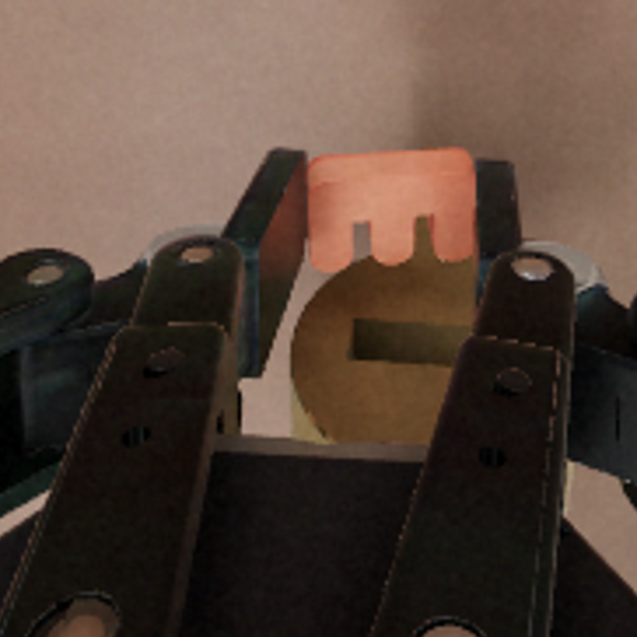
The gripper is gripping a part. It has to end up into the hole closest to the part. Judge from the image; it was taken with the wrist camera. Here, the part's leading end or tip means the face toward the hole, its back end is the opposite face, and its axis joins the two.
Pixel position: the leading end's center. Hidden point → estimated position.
(390, 253)
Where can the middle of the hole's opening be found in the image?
(438, 344)
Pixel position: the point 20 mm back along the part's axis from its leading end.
(394, 166)
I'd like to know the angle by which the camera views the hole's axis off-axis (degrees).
44.4 deg
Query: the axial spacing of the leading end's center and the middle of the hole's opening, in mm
13 mm
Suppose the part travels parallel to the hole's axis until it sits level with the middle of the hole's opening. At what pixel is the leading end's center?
(388, 305)
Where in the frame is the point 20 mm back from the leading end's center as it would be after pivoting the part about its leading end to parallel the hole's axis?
(395, 165)
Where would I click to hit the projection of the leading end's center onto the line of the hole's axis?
(443, 290)
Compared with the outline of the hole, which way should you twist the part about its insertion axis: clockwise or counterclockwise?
Twist it clockwise.
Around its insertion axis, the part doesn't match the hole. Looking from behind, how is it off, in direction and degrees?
Counter-clockwise by 10.9°
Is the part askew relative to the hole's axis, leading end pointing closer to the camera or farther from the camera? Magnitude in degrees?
Farther, 0.5 deg
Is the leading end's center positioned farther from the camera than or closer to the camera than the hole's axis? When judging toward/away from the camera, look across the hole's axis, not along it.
Farther
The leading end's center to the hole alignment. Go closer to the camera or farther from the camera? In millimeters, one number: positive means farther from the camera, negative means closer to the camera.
-9
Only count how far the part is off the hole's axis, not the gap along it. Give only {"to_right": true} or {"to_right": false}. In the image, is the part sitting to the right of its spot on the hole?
{"to_right": false}
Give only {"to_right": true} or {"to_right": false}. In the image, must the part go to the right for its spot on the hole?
{"to_right": true}
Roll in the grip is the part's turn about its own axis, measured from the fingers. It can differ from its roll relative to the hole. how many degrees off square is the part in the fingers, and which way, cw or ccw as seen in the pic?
11.5° ccw
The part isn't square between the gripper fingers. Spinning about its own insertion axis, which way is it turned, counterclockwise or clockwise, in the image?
counterclockwise
